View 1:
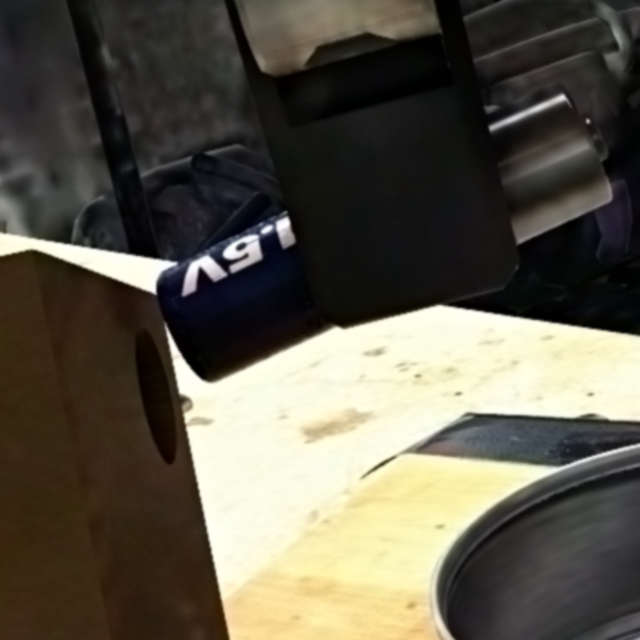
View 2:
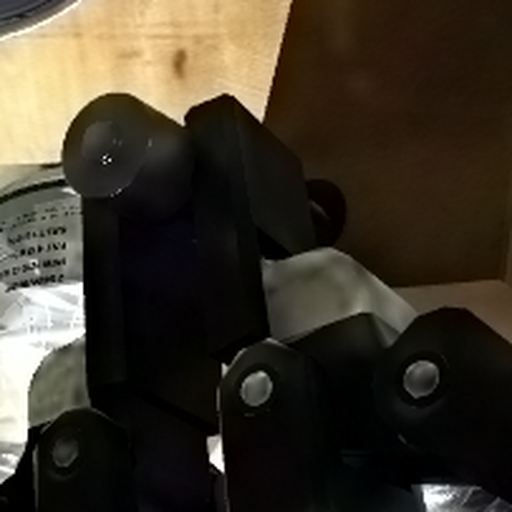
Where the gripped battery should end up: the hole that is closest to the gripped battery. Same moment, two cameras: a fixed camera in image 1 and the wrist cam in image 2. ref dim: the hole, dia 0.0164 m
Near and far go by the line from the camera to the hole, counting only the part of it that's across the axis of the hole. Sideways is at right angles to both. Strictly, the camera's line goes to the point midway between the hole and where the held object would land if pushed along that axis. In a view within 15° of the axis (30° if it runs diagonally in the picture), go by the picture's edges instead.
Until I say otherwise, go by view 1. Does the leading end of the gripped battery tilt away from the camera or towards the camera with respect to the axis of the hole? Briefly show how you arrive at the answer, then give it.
If it were straight, the gripped battery would be seen about 80° from end-on
It's seen about 75° from end-on
Its rear end leans 80 - 75 = 5° towards the camera, so its leading end points away from the camera
So: away
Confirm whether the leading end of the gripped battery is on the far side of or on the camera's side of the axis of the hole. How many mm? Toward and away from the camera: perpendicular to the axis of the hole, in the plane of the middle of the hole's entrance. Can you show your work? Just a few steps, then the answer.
View 1: leading end at (184, 329), hole at (156, 395)
View 2: leading end at (294, 243), hole at (303, 223)
Let g be the gap along the axis, d the offset away from view 1's camera, and s the offset downward in view 1
s ≈ -6.7 mm
In view 1 it looks 4.6 mm out along the axis: 0.98 g + 0.21 d = 4.6
In view 2 it looks 3.3 mm across the axis (down is positive): 0.65 d - 0.76 s = 3.3
Solving: g = 5.3 mm, d = -2.8 mm
So: camera's side, 2.8 mm
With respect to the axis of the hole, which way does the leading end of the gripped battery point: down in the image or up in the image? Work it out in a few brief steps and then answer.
Leading end at (184, 329)
50 mm back along its center line: (596, 136)
If it were straight, that would be at (622, 234)
The difference has a component of 99.7 px up in the image
At about 9.29 px/mm, that's 99.7 / 9.29 = 10.7 mm
Its rear end leans asin(10.7 / 50) = 12° that way, so its leading end points down in the image
So: down
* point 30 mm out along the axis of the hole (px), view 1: (409, 341)
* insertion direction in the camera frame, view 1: [-0.97, 0.20, 0.10]
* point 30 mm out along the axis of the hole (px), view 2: (193, 131)
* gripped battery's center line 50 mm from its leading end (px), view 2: (98, 140)
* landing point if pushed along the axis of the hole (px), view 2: (312, 257)
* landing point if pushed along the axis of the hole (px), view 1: (139, 339)
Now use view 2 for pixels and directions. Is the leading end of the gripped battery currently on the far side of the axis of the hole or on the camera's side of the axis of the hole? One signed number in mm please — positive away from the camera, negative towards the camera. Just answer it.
-6.5
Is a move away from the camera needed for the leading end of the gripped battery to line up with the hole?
yes
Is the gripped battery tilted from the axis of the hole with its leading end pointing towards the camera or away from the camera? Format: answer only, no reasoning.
away
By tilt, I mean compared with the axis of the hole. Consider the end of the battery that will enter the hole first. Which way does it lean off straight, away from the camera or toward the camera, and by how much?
Away from the camera, 12°
